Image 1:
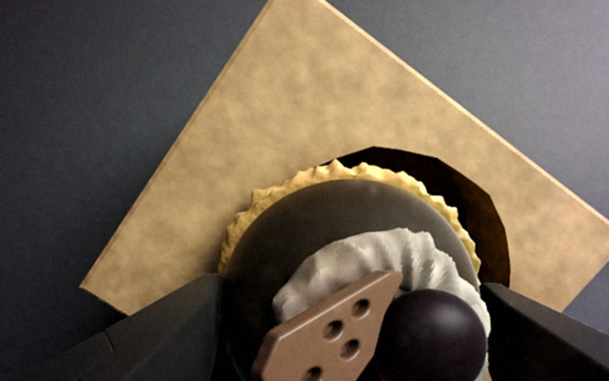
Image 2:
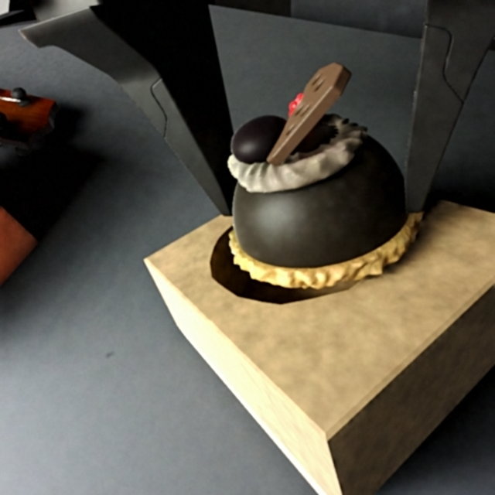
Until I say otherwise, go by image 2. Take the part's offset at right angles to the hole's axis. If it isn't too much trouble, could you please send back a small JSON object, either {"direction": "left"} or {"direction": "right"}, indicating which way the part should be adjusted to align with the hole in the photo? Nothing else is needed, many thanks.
{"direction": "left"}

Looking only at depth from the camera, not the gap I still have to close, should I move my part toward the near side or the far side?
Toward the far side.
